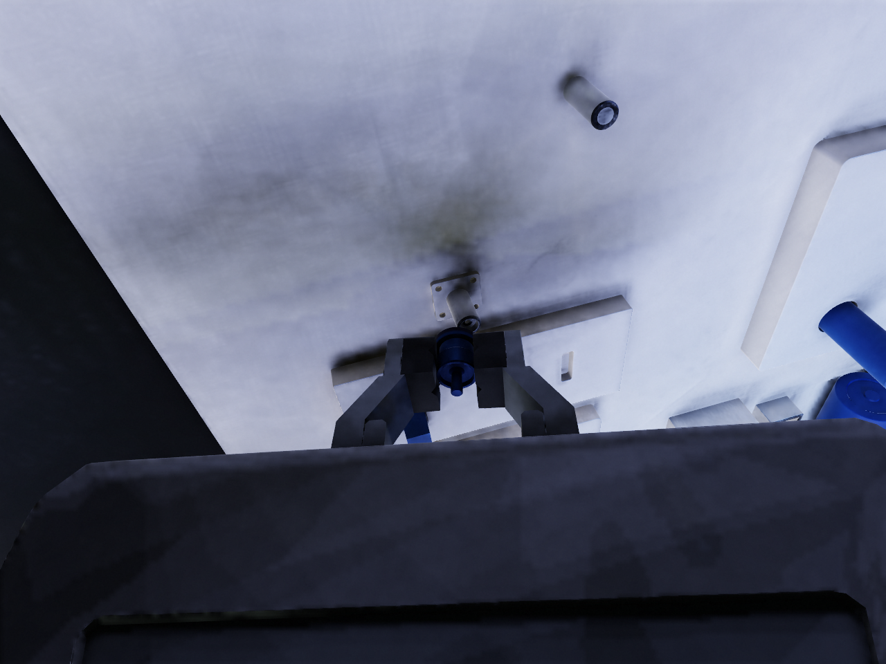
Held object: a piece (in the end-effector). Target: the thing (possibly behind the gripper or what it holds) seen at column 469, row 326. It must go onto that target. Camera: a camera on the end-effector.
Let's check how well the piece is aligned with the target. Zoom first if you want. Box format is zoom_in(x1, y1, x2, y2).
zoom_in(390, 310, 520, 440)
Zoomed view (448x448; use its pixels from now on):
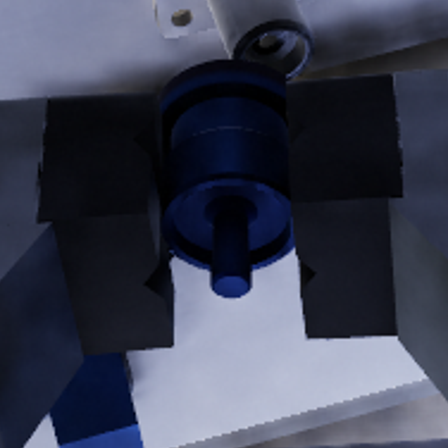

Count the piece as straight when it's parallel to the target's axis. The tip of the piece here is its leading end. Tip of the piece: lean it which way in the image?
Left

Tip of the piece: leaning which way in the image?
Right

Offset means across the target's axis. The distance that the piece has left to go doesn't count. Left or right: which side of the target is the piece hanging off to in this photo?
left

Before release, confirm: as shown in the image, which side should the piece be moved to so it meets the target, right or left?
Right

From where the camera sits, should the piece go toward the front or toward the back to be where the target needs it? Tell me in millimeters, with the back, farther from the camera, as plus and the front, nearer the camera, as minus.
+1.9 mm

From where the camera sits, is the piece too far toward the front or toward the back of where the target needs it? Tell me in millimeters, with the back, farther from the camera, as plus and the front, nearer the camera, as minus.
-1.9 mm
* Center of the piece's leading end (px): (230, 111)
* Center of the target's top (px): (274, 56)
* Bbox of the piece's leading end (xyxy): [154, 55, 306, 164]
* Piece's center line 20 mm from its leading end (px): (231, 271)
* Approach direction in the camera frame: [-0.24, -0.66, 0.71]
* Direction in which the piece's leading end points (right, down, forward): [0.01, -0.68, 0.73]
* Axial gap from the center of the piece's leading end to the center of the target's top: 6.4 mm
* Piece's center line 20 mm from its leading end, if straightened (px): (289, 266)
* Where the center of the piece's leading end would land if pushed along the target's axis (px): (212, 66)
